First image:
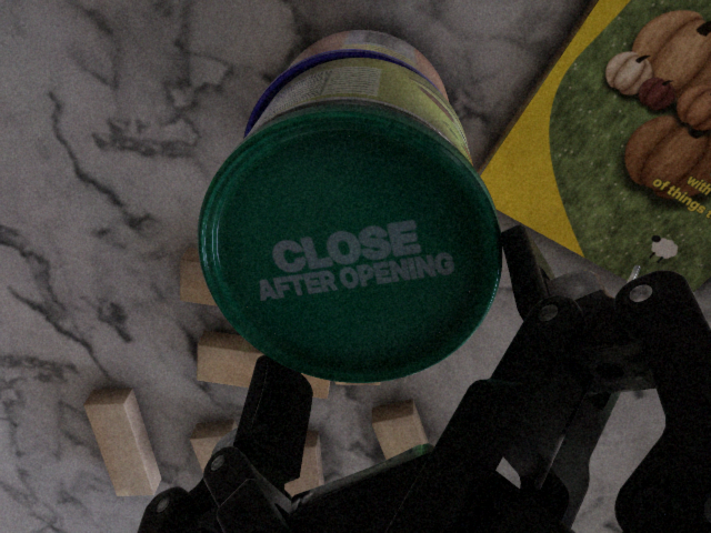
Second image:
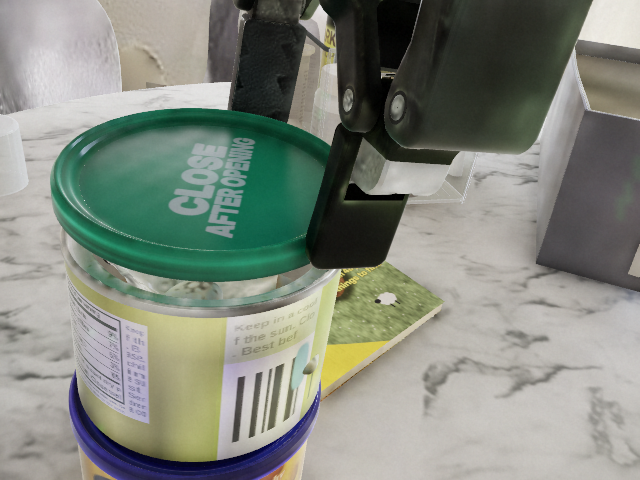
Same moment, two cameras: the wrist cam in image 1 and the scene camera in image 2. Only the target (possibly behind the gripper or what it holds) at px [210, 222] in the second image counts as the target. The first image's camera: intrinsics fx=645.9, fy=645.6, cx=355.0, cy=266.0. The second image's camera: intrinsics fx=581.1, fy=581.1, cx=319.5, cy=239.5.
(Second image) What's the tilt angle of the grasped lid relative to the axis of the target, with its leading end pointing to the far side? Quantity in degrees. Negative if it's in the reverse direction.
+3.8

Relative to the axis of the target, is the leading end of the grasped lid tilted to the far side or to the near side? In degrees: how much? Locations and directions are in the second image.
far side, 3.8°

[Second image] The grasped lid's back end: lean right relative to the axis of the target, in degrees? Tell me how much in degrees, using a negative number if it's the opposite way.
+0.4

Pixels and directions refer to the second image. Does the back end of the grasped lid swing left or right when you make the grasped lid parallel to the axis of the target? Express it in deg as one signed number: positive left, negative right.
+0.4

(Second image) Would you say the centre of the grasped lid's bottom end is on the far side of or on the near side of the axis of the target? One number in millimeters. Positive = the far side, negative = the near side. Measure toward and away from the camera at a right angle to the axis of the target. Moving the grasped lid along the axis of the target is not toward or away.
+1.3

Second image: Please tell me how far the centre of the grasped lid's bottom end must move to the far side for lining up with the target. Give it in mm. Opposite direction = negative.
-1.3
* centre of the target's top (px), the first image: x=347, y=237
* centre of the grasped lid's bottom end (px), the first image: x=349, y=252
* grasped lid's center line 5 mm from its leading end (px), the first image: x=346, y=260
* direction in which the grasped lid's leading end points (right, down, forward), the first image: [0.12, -0.49, 0.86]
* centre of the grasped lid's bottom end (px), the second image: x=211, y=189
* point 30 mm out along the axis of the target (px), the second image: x=213, y=129
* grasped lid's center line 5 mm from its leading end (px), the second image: x=212, y=174
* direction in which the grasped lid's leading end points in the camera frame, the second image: [-0.13, 0.82, 0.56]
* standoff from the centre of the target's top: 10.5 mm
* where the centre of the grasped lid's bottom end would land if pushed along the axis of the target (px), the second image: x=211, y=220
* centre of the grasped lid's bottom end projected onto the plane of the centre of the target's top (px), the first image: x=351, y=236
